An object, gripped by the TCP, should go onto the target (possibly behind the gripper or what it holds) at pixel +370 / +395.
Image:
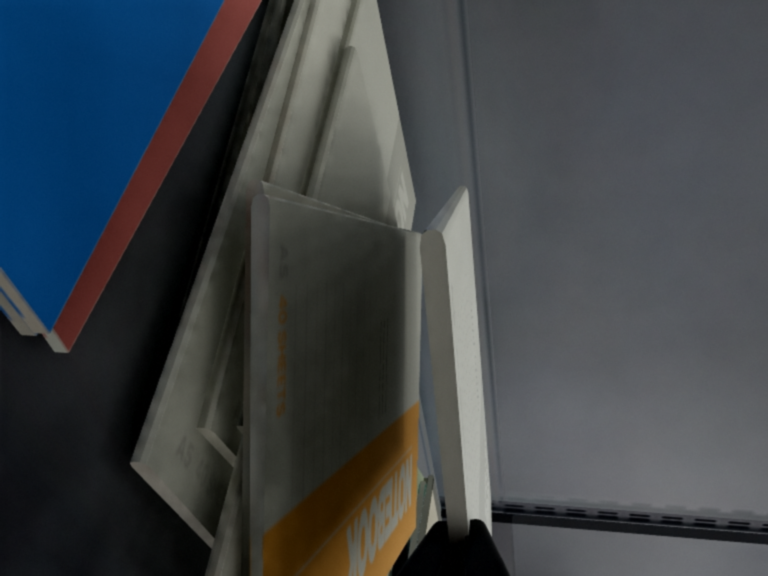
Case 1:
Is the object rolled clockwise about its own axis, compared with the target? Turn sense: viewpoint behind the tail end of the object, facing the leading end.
no
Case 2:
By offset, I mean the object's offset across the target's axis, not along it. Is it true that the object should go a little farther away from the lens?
Yes
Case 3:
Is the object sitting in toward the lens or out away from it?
in
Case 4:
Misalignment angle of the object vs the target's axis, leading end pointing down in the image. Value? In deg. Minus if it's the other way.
+6.7
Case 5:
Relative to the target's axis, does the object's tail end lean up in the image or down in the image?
up
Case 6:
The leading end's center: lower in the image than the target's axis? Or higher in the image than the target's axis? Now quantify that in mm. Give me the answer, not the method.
8 mm lower
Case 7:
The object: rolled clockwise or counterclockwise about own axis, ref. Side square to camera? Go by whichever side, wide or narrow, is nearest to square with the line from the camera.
counterclockwise
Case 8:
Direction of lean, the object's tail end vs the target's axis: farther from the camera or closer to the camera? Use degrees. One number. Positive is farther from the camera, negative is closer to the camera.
+4.0
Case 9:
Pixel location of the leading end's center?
(466, 423)
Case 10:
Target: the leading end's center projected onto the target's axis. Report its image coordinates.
(475, 400)
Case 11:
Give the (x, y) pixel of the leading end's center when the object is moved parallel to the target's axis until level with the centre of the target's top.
(351, 417)
